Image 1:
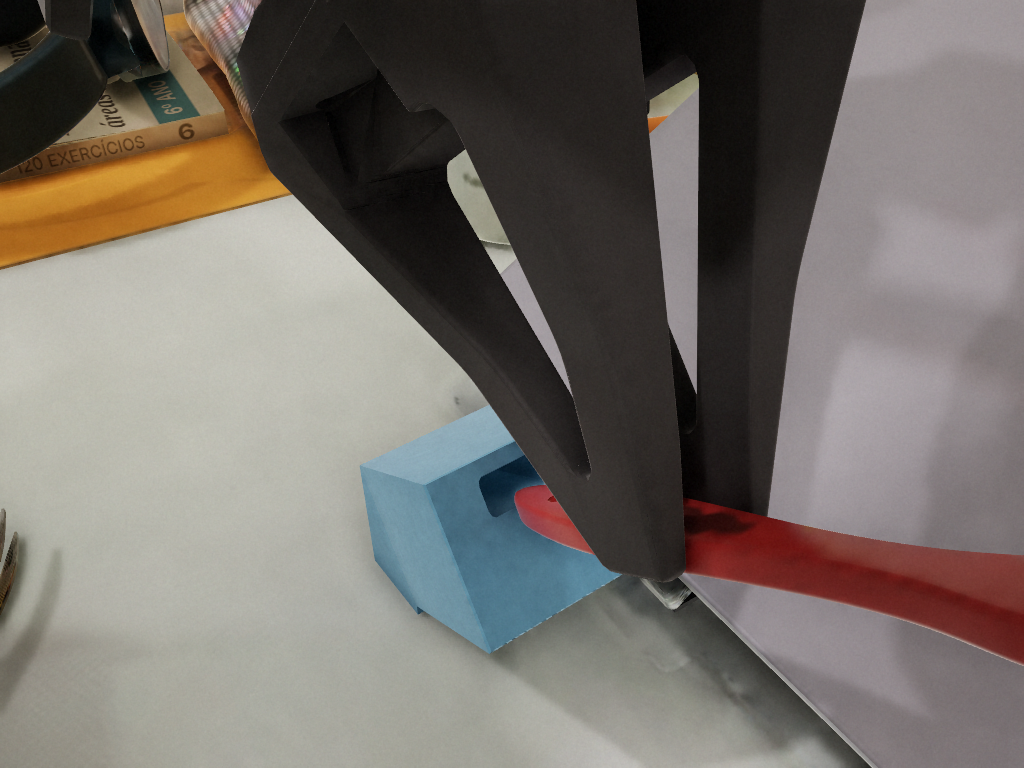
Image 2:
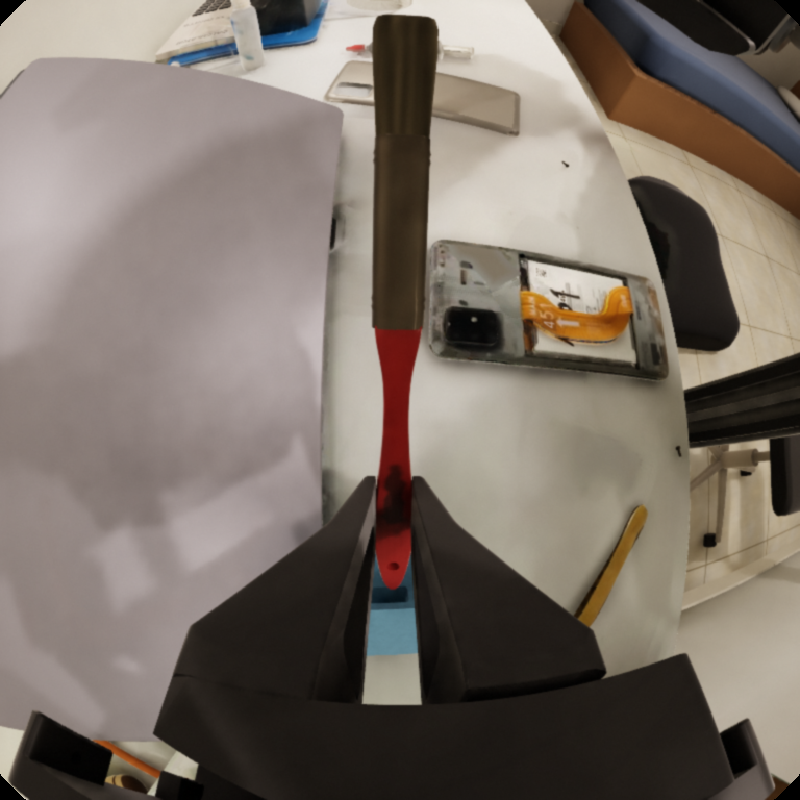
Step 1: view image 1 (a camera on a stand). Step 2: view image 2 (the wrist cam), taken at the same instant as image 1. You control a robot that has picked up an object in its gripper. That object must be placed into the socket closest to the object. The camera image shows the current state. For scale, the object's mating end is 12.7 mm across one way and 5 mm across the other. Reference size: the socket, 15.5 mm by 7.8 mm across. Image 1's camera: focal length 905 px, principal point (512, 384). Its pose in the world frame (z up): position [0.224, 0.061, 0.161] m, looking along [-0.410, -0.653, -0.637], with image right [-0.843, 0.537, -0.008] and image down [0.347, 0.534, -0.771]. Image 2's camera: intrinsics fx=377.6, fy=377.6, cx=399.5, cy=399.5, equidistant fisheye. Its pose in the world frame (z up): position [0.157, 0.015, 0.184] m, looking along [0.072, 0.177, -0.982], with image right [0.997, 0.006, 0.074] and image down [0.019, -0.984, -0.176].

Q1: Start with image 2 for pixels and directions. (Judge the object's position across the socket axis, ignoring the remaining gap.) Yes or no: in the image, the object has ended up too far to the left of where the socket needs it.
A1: No
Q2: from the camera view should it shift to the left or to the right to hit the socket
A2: to the left
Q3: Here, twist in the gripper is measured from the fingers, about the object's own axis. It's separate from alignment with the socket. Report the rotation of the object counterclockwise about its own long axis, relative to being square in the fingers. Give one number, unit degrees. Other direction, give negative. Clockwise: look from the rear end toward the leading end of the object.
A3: 3
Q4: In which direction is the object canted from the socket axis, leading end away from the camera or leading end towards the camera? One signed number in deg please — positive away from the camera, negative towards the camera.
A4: 1
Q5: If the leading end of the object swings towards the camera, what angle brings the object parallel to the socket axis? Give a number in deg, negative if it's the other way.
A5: 1
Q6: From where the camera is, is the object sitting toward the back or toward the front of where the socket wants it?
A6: back
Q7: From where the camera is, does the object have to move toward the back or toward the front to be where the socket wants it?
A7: front
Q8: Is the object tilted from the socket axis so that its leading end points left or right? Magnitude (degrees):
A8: right, 1 degree
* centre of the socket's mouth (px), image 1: (521, 480)
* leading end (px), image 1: (523, 502)
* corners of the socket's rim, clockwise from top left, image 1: (476, 479), (549, 442), (563, 481), (491, 519)
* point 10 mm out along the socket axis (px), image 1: (547, 486)
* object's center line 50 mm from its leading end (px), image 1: (709, 540)
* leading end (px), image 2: (392, 585)
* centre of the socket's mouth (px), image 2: (387, 594)
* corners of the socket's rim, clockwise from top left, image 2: (366, 587), (407, 586), (409, 602), (367, 603)
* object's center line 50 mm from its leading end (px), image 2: (394, 482)
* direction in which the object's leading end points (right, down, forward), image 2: [-0.02, 0.90, 0.43]
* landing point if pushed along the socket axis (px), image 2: (392, 588)
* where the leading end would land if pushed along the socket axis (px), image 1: (517, 500)
